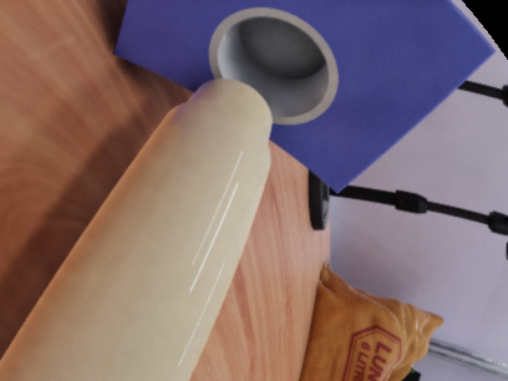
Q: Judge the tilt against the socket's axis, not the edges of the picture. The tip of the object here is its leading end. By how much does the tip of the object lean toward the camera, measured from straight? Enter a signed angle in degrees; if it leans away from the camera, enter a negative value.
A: 3°
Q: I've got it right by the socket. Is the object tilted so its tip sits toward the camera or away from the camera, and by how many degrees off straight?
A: Tip toward the camera, 3°
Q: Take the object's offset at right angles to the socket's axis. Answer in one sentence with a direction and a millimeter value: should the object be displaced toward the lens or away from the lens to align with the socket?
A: It should be displaced 19 mm toward the lens.
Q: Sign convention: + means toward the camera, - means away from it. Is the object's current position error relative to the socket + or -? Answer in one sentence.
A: The error is -.
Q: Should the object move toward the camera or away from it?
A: toward
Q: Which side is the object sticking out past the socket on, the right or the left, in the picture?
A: left
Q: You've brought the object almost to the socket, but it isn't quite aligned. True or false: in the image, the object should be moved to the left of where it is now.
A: False
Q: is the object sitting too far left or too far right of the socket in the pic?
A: too far left
